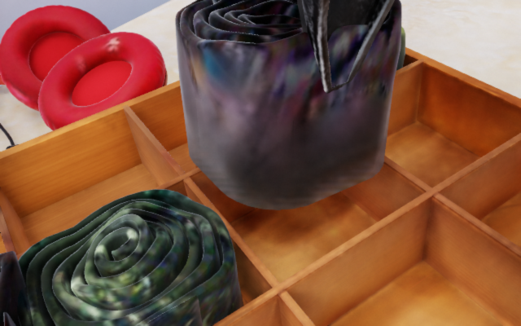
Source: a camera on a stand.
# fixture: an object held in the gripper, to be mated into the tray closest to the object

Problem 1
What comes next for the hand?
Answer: Swing the object's top 4° to the left and 7° nearer to the camera, pivoting on its bottom. Shift the object 6.7 mm to the right and 12.4 mm nearer to the camera. Then slide it straight in.
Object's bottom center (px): [284, 152]
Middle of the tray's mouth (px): [301, 183]
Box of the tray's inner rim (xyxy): [187, 114, 428, 283]
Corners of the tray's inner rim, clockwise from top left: [187, 176], [316, 114], [428, 190], [280, 283]
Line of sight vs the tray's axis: 47°
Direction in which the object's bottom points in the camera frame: [0.03, 0.84, 0.54]
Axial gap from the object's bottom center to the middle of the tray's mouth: 9.9 mm
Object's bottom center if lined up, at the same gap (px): [300, 167]
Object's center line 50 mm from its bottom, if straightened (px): [275, 58]
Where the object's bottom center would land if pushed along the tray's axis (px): [286, 167]
